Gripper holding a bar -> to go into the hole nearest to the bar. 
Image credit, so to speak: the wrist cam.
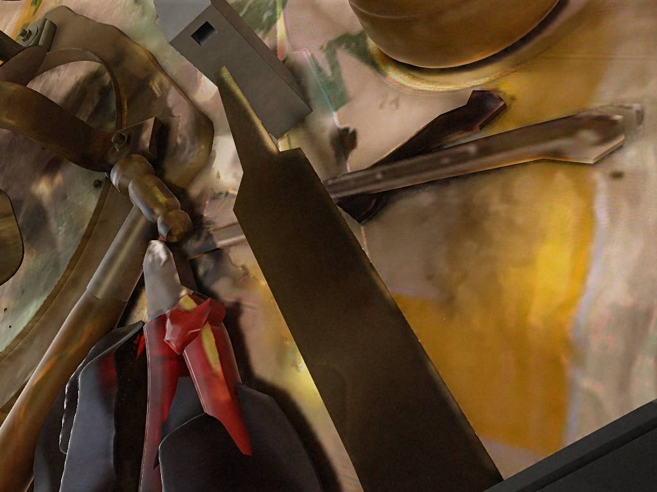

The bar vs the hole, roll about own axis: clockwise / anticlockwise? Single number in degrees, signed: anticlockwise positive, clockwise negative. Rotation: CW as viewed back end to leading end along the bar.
-10
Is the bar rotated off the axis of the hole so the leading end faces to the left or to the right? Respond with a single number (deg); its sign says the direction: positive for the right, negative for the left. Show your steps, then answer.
Leading end at (222, 73)
50 mm back along its center line: (266, 168)
If it were straight, that would be at (264, 170)
The difference has a component of 2.5 px to the right
At about 3.47 px/mm, that's 2.5 / 3.47 = 0.7 mm
Its back end leans asin(0.7 / 50) = 1° that way, so its leading end points to the left
Final answer: -1
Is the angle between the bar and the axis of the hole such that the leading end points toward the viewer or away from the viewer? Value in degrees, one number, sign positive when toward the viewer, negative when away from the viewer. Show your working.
If it were straight, the bar would be seen about 35° from end-on
It's seen about 34° from end-on
Its back end leans 35 - 34 = 1° toward the viewer, so its leading end points away from the viewer
Final answer: -1
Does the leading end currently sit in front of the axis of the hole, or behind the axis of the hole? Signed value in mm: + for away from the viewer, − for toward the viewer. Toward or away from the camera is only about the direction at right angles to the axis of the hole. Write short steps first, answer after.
Leading end at (222, 73), hole at (204, 33)
Gap along the axis ≈ 18.9 mm
Pushed straight in, it lands at (209, 44)
Its miss has a component of 12.3 px away from the viewer
Scale that way ≈ 2.61 px/mm
Offset = 12.3 / 2.61 = 4.7 mm
Final answer: 4.7
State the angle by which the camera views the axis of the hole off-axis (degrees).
31
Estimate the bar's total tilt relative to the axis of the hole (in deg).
1
